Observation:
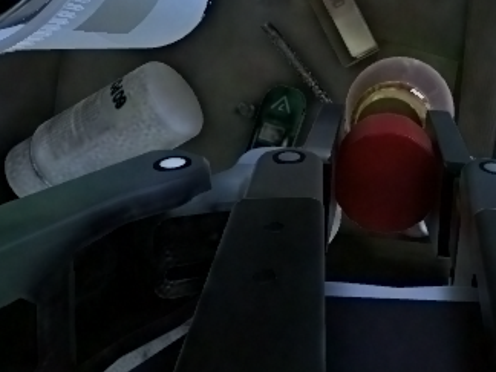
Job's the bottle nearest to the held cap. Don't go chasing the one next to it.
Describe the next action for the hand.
Swing the held cap's tail end 4° left and 14° up in the image, pivoting on its leading end. Shift the held cap 5.9 mm up in the image. Then push it straight on.
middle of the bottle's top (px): [388, 130]
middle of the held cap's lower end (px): [386, 157]
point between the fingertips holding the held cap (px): [384, 142]
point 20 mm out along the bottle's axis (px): [383, 140]
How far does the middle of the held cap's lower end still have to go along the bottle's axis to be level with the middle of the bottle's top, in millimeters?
Unclear from nearly end-on: probably 0 to 10 mm. A look from the side would help.
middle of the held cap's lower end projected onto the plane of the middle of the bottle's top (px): [388, 153]
